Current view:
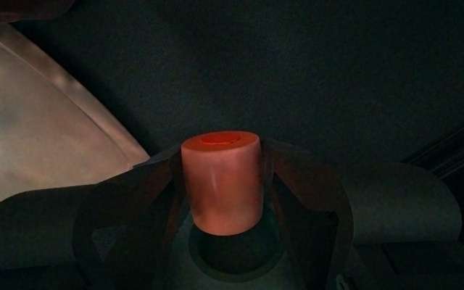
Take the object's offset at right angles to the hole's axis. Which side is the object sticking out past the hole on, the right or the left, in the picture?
left
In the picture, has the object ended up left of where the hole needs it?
Yes
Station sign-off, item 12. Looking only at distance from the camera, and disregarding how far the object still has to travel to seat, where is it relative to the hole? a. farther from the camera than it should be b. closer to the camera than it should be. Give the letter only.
a
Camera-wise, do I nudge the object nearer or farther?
nearer
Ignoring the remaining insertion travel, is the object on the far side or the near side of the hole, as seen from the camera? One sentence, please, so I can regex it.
It is on the far side.
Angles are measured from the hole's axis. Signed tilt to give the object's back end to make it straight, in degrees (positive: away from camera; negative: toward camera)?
-10°
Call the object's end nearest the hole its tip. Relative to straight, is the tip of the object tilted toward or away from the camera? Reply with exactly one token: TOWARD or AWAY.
TOWARD
